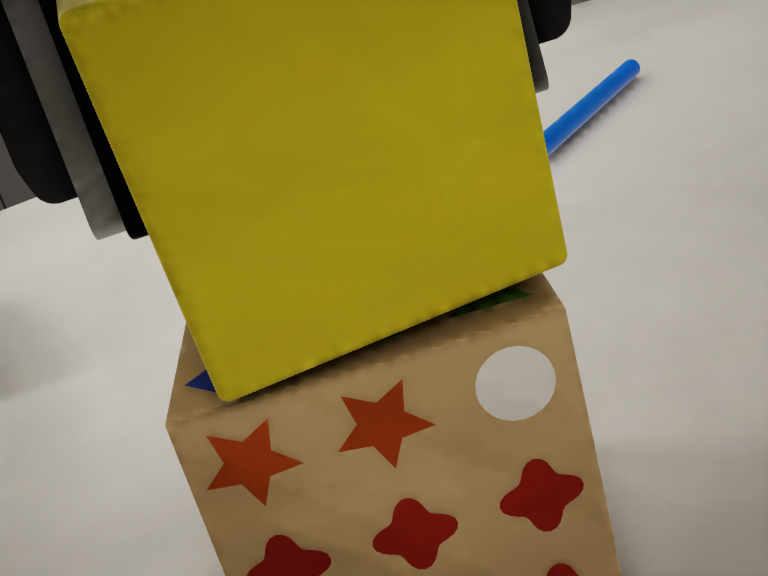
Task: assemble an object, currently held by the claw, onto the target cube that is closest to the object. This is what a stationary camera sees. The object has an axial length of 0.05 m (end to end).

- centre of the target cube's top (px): [351, 284]
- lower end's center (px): [350, 263]
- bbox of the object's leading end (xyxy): [174, 160, 573, 409]
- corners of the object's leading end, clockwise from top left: [174, 262], [440, 160], [573, 264], [223, 409]
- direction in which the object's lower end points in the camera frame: [0.26, 0.84, 0.47]
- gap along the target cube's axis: 3.7 mm
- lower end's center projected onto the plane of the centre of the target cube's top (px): [356, 285]
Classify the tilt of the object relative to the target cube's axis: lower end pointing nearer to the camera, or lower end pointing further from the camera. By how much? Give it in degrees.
5.6 degrees further
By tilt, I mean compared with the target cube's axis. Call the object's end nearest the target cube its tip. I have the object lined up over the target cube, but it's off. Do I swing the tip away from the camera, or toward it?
Toward the camera.
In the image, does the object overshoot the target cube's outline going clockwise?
No.
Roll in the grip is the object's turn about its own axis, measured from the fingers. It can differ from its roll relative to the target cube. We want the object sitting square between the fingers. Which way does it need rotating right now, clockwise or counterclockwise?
It needs rotating clockwise, by 10.2°.
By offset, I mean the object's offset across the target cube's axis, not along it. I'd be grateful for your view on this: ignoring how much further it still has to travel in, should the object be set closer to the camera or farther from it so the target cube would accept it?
farther
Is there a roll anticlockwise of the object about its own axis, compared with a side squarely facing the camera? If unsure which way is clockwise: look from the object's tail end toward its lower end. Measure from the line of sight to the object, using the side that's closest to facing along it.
yes
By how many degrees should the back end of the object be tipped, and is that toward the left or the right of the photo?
1.8°, toward the right.
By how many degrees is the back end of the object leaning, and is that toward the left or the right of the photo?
1.8°, toward the left.
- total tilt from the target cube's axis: 5.9 degrees
